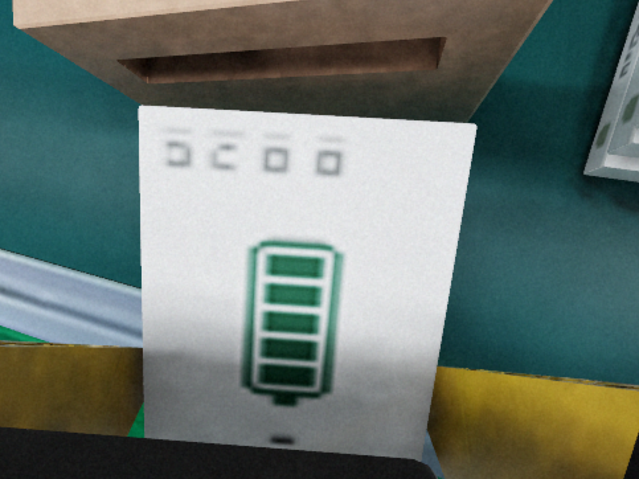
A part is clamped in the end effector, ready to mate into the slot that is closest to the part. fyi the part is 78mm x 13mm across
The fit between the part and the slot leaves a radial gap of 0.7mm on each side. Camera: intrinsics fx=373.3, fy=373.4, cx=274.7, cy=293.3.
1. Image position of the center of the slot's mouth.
[270, 64]

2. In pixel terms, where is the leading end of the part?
[304, 120]

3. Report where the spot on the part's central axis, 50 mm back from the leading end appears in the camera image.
[290, 316]

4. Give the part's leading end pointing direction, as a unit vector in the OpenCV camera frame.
[0.06, -0.97, -0.22]

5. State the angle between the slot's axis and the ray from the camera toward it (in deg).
66°

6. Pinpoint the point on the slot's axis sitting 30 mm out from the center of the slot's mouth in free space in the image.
[263, 187]

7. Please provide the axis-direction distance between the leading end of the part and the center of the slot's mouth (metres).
0.0138 m

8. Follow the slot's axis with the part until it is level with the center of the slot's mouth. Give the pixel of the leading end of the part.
[309, 60]

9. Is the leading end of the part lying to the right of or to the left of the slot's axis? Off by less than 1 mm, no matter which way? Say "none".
right

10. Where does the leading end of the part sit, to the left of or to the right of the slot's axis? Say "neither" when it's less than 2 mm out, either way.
right

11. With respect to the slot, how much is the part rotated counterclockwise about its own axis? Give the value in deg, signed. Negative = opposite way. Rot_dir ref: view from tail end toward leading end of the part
-13

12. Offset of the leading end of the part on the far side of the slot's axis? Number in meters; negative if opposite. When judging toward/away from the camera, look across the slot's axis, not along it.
-0.0035

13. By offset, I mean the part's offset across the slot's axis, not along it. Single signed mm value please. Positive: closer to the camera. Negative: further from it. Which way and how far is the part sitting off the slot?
3.5

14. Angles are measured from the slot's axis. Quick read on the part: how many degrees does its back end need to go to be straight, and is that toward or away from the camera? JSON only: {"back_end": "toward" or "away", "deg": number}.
{"back_end": "toward", "deg": 5}

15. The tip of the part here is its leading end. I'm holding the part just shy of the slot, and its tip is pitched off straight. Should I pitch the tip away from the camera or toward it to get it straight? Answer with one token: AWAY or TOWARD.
AWAY
